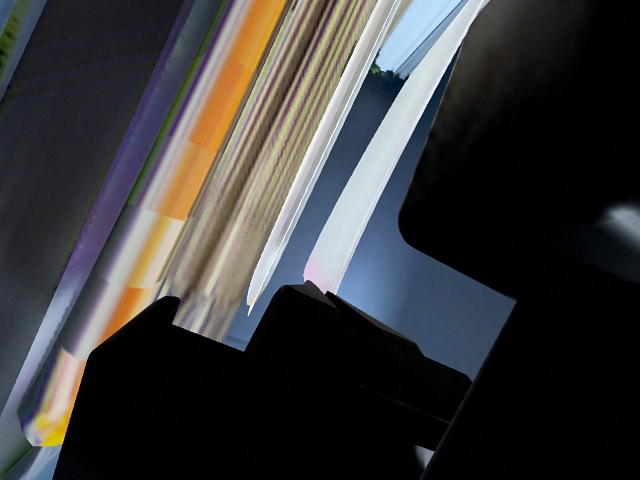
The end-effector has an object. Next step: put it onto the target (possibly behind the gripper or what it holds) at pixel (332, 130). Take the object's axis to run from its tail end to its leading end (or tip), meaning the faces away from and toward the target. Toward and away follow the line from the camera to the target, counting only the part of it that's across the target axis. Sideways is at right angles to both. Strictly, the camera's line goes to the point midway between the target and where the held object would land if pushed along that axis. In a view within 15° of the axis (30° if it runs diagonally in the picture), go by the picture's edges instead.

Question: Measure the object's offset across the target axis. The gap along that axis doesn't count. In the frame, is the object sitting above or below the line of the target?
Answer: Below

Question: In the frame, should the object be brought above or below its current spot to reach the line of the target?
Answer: Above

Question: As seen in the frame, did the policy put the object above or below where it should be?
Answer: Below

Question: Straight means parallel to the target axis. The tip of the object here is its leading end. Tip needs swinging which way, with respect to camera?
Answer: Toward the camera.
